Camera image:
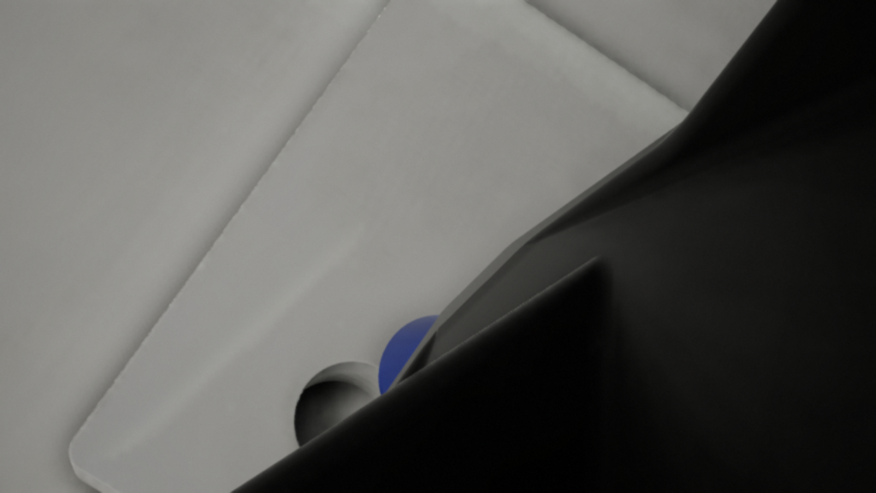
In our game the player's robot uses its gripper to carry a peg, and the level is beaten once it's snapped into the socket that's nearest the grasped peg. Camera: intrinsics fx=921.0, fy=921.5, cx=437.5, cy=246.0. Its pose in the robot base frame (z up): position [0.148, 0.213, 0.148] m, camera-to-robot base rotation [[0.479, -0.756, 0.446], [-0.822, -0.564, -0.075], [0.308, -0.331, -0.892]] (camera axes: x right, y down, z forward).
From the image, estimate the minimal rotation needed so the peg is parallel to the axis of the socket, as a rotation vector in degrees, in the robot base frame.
[-7, 12, 0]
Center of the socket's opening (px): [355, 421]
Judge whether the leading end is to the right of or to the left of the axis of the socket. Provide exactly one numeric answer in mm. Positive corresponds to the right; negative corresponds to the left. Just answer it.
7
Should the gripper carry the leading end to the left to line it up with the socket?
Yes
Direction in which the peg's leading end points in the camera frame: [-0.29, 0.10, 0.95]
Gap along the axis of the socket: 16 mm
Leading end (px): [436, 376]
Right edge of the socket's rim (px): [413, 424]
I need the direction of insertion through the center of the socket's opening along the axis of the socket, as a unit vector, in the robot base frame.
[0.00, 0.00, -1.00]
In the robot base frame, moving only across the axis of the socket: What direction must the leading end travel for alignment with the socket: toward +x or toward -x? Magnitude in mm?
-x, 7 mm
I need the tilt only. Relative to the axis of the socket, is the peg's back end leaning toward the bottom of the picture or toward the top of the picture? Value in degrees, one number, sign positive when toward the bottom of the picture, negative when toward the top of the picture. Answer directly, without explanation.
14
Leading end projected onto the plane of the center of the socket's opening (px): [403, 398]
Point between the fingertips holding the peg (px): [550, 333]
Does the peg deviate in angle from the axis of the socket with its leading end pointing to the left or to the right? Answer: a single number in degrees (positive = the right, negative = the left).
0
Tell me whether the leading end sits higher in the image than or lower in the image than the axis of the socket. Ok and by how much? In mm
Higher, 4 mm
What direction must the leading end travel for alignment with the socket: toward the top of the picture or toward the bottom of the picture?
Down
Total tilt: 14 degrees
